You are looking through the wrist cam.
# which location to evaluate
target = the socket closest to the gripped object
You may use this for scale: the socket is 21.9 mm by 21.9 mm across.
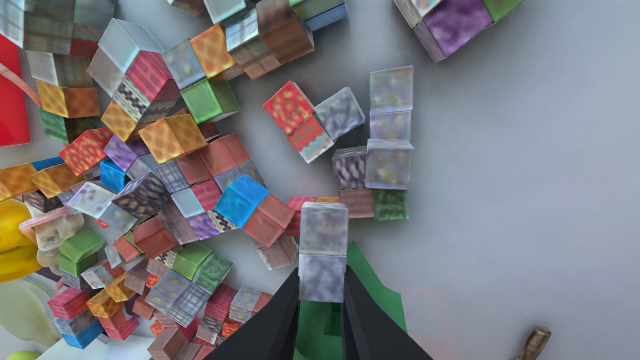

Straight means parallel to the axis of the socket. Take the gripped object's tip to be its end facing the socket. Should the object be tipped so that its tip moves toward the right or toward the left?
Its tip should move toward the right.
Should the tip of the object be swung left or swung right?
It should be swung right.
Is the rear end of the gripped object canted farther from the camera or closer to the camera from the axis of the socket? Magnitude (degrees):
Farther, 20°
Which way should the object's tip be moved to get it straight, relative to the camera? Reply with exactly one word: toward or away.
away
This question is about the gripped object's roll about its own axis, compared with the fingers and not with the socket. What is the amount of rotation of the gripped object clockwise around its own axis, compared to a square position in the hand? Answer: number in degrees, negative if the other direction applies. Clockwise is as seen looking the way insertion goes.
-1
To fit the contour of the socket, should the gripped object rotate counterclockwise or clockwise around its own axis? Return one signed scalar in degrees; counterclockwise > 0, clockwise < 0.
-10
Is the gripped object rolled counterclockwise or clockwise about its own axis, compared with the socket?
Counterclockwise
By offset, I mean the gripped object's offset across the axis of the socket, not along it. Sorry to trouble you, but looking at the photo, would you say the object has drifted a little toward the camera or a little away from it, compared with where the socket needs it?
toward
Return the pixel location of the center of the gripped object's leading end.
x=320, y=290
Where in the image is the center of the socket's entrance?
x=348, y=315
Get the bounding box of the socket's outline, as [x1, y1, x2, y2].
[323, 295, 371, 339]
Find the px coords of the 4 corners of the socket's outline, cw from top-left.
x=329, y=295, x=370, y=298, x=371, y=339, x=323, y=334
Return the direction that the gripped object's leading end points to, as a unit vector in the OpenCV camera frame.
[-0.04, 1.00, 0.02]
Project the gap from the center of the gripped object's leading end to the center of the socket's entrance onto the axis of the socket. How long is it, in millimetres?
19.3 mm
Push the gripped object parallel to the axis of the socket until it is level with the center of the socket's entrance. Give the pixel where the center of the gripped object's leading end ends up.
x=325, y=319
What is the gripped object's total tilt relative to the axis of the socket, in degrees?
22°
